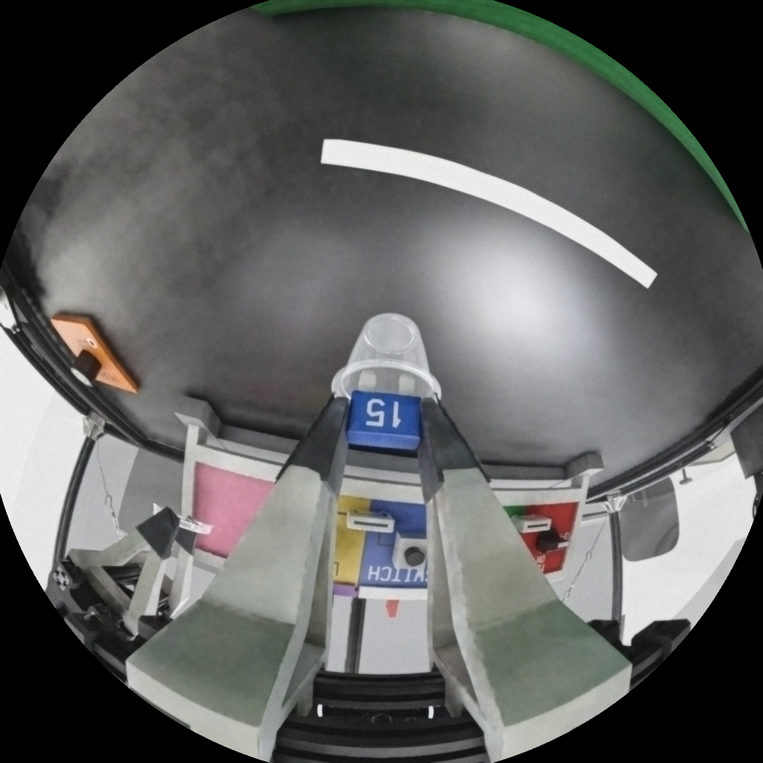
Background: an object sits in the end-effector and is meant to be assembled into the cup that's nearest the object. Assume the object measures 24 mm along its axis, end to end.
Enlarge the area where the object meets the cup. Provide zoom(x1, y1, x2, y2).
zoom(240, 170, 600, 530)
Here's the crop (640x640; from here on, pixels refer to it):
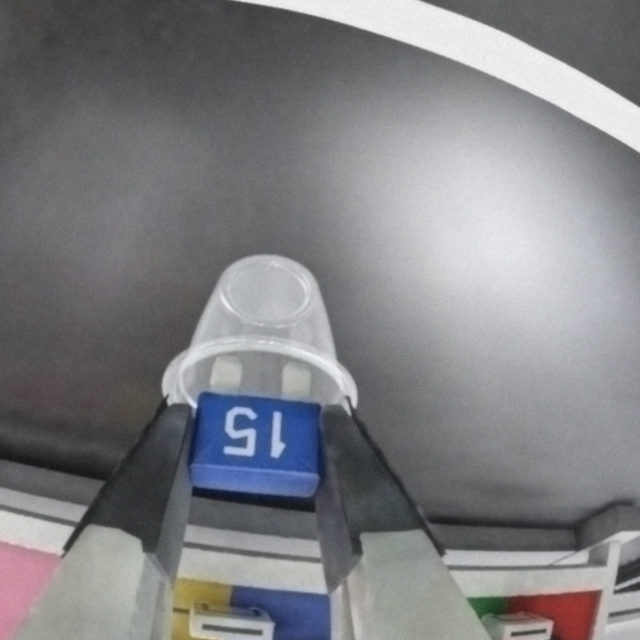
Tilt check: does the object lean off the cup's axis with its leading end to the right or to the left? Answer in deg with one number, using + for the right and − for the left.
0
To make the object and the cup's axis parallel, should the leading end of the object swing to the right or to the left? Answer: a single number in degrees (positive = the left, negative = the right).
0
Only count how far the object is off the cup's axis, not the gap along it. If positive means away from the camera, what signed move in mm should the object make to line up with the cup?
+23.4 mm
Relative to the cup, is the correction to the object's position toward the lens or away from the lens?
Away from the lens
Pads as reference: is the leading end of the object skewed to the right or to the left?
Right
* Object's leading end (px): [263, 359]
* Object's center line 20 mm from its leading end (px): [255, 461]
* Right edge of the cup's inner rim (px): [341, 411]
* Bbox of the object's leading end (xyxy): [217, 352, 308, 366]
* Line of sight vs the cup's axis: 58 degrees
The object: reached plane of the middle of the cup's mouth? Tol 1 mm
No
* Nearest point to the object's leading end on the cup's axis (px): [256, 424]
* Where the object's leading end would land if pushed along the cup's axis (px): [264, 336]
